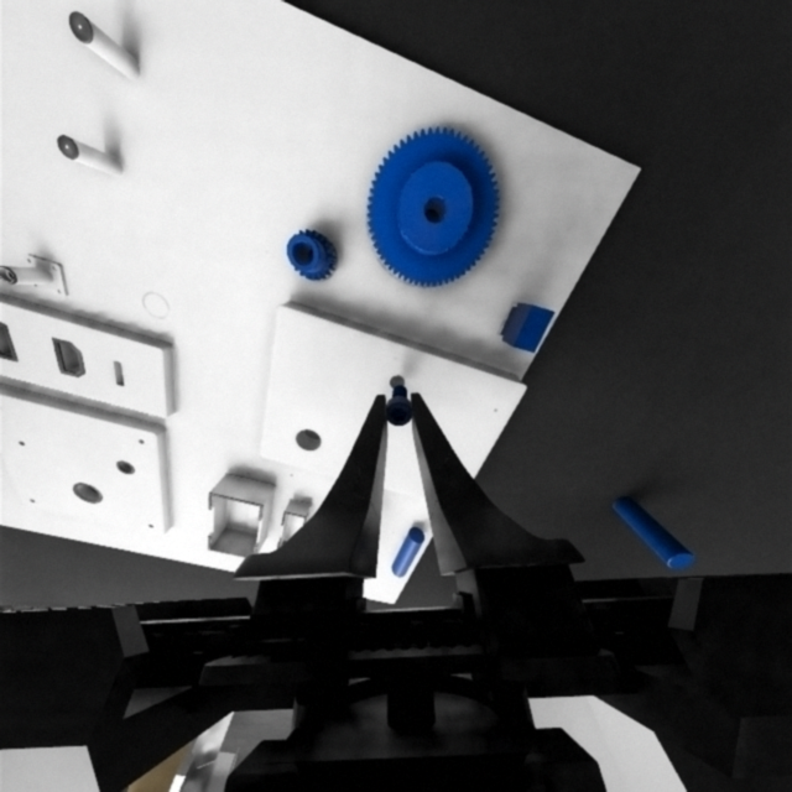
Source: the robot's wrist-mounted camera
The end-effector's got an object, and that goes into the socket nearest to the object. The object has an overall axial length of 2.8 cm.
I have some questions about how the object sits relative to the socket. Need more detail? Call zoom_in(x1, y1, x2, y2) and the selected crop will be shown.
zoom_in(330, 350, 460, 480)
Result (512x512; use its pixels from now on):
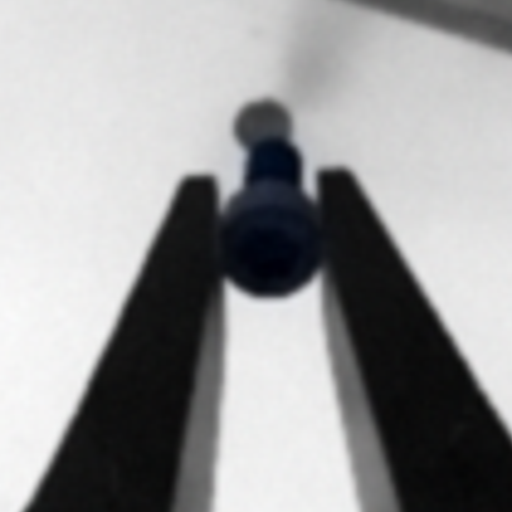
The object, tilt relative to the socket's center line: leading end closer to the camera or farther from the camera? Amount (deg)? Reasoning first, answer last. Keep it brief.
If it were straight, the object would be seen about 23° from end-on
It's seen about 23° from end-on
Its rear end leans 23 - 23 = 0°
Final answer: 0°
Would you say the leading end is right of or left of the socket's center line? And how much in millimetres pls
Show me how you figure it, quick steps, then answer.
Leading end at (274, 161), socket at (264, 127)
Gap along the axis ≈ 8.5 mm
Pushed straight in, it lands at (274, 139)
Its miss has a component of 10.4 px right
Scale that way ≈ 6.56 px/mm
Offset = 10.4 / 6.56 = 1.6 mm
Final answer: Right, 1.6 mm
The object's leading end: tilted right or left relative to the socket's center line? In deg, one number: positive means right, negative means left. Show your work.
Leading end at (274, 161)
20 mm back along its center line: (271, 223)
If it were straight, that would be at (274, 224)
The difference has a component of 3.3 px left
At about 7.9 px/mm, that's 3.3 / 7.9 = 0.4 mm
Its rear end leans asin(0.4 / 20) = 1° that way, so its leading end points right
Final answer: 1
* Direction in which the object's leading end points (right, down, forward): [0.04, -0.40, 0.91]
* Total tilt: 1°
